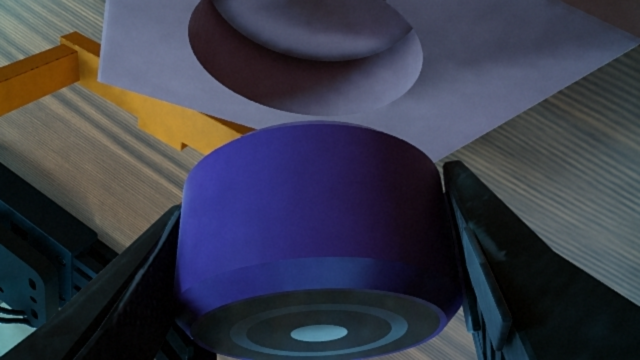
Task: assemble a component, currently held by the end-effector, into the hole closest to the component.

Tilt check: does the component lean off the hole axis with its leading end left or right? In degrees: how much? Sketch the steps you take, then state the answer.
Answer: Leading end at [312, 187]
20 mm back along its center line: [317, 291]
If it were straight, that would be at [298, 295]
The difference has a component of 17.2 px right
At about 5.95 px/mm, that's 17.2 / 5.95 = 2.9 mm
Its back end leans asin(2.9 / 20) = 8° that way, so its leading end points left
So: Left, 8°
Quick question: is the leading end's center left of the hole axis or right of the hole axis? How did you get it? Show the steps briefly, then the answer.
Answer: Leading end at [312, 187], hole at [304, 58]
Gap along the axis ≈ 28.8 mm
Pushed straight in, it lands at [329, 57]
Its miss has a component of 24.8 px right
Scale that way ≈ 4.87 px/mm
Offset = 24.8 / 4.87 = 5.1 mm
So: Right
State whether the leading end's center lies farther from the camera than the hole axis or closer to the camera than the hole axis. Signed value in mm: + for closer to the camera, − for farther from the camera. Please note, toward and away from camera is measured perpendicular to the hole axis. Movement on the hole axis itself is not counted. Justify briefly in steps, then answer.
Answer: Leading end at [312, 187], hole at [304, 58]
Gap along the axis ≈ 28.8 mm
Pushed straight in, it lands at [329, 57]
Its miss has a component of 4.7 px closer to the camera
Scale that way ≈ 2.84 px/mm
Offset = 4.7 / 2.84 = 1.7 mm
So: 1.7
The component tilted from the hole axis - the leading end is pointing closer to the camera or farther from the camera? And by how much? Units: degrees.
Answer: Farther, 10°
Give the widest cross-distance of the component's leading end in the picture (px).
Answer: 236 px
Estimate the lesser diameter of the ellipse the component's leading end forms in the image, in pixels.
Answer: 123 px
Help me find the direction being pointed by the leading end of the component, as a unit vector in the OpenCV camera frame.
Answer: [-0.04, -0.85, 0.52]
